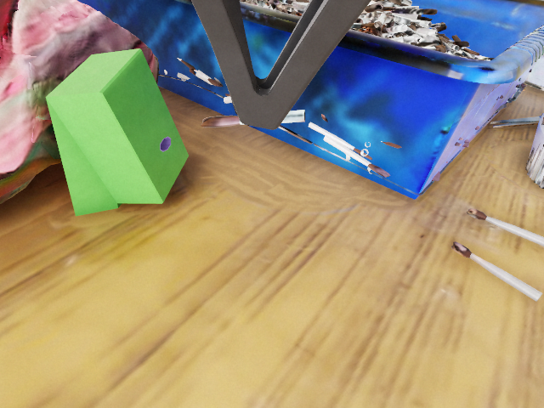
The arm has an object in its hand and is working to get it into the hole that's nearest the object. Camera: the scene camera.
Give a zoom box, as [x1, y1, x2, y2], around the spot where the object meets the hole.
[120, 70, 250, 200]
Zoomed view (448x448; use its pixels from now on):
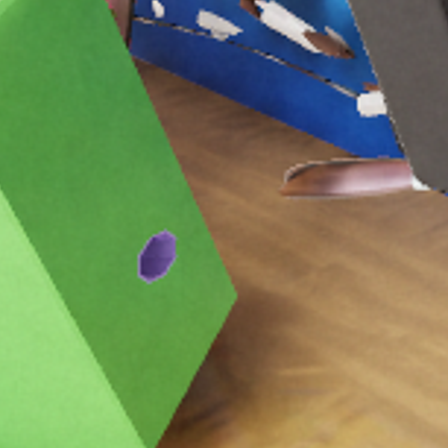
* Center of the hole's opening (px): (157, 256)
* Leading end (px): (279, 182)
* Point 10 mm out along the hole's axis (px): (231, 253)
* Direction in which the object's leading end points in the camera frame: [-0.98, 0.02, 0.20]
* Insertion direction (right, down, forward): [-0.96, 0.00, 0.29]
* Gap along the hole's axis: 16.8 mm
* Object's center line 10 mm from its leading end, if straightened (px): (358, 177)
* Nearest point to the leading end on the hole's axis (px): (283, 250)
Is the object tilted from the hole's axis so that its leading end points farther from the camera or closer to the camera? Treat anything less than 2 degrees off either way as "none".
Closer
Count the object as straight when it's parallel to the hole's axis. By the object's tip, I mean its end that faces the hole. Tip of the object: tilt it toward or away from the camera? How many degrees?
Away, 5.4°
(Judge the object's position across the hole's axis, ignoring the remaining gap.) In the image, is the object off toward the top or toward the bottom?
Top
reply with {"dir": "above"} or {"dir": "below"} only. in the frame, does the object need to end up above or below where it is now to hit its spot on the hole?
{"dir": "below"}
